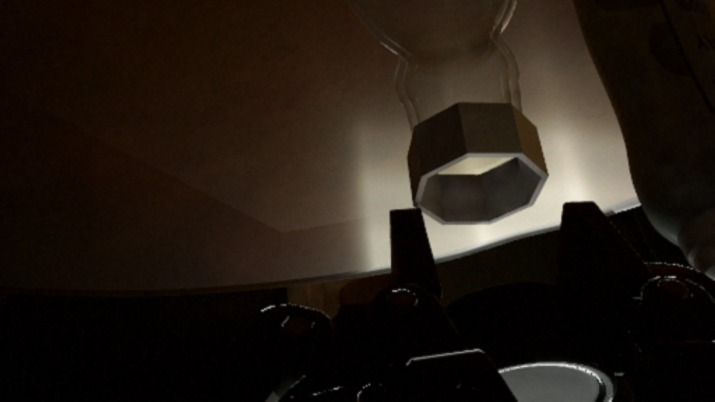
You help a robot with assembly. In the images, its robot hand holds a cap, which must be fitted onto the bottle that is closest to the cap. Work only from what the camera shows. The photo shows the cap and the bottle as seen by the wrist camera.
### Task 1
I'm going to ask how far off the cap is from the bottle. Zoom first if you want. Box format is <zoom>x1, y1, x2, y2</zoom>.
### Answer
<zoom>290, 10, 670, 390</zoom>
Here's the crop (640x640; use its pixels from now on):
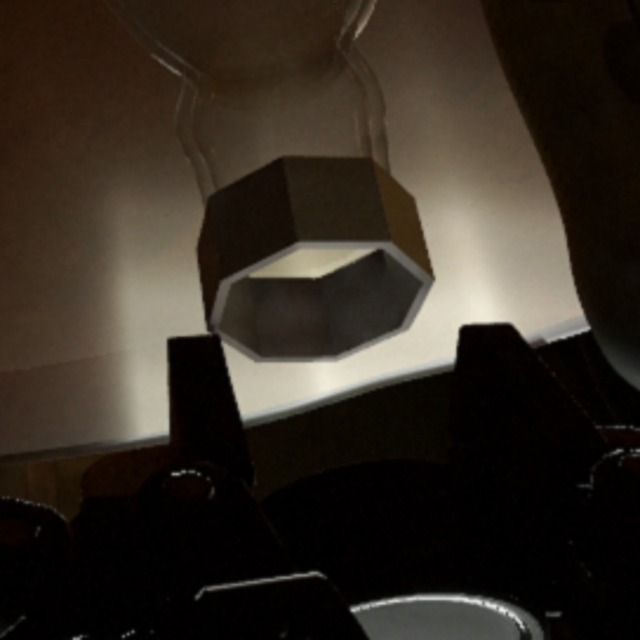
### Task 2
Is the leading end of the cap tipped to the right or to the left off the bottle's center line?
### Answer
left
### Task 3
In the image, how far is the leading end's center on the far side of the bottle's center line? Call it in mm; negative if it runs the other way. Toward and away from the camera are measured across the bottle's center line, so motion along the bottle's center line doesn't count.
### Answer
7.3
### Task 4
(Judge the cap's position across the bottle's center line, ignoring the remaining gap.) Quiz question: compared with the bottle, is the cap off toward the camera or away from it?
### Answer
Away from it
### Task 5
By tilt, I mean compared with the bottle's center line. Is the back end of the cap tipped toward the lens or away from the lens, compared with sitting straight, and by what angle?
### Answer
Toward the lens, 8°
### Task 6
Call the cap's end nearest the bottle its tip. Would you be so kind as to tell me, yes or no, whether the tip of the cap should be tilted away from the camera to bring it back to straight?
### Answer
No
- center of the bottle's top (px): (319, 306)
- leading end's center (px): (365, 537)
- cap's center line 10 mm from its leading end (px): (381, 610)
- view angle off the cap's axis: 60°
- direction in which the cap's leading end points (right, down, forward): [-0.06, -0.75, 0.66]
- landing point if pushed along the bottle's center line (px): (326, 333)
